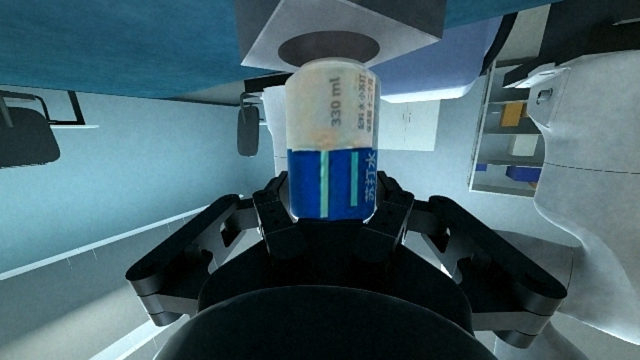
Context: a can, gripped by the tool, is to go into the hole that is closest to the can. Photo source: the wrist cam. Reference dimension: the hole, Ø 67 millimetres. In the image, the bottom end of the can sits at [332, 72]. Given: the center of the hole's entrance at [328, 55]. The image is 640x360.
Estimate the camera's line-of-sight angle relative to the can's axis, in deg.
71
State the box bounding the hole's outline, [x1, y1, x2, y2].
[277, 30, 380, 69]
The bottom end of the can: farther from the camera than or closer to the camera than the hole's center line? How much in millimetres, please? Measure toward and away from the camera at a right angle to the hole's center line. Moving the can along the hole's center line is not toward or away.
1.4 mm farther
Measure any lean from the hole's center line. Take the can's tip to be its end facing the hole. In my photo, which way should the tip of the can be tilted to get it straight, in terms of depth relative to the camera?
Toward the camera
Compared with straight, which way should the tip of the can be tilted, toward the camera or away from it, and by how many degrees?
Toward the camera, 5°
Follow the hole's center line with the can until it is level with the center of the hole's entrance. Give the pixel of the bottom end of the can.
[332, 55]
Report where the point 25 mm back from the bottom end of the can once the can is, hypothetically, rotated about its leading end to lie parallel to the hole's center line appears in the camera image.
[332, 110]
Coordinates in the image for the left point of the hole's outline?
[279, 57]
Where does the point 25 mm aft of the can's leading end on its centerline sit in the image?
[332, 109]
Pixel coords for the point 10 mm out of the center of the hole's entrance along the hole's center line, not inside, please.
[328, 71]
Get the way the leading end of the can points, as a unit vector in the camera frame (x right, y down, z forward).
[0.00, -0.99, -0.17]
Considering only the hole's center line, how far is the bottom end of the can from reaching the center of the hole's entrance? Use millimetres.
10.3 mm
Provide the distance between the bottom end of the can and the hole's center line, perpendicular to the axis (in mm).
3.1
